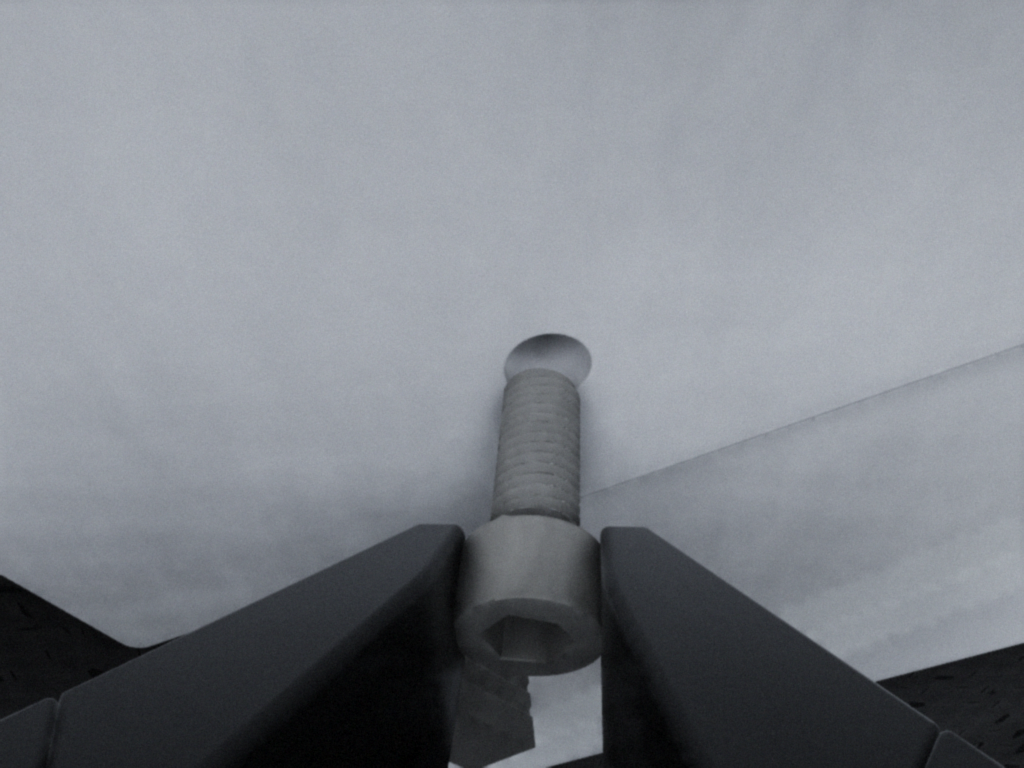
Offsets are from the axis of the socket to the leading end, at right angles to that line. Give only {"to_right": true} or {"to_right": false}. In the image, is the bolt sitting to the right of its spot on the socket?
{"to_right": false}

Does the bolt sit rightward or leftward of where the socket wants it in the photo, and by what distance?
Leftward, 1.1 mm

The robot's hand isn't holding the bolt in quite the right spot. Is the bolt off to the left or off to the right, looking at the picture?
It's off to the left.

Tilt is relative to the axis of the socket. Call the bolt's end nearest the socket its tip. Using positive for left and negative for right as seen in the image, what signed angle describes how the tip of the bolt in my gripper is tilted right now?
-8°

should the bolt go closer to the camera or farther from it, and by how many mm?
closer to the camera, 3.3 mm

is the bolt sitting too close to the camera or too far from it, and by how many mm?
too far from the camera, 3.3 mm

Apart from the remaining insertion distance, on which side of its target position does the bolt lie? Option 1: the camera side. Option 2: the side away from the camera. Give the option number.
2
